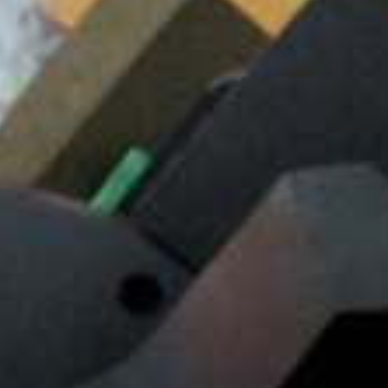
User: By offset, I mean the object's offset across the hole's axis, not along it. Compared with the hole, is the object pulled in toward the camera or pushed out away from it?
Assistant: Pulled in
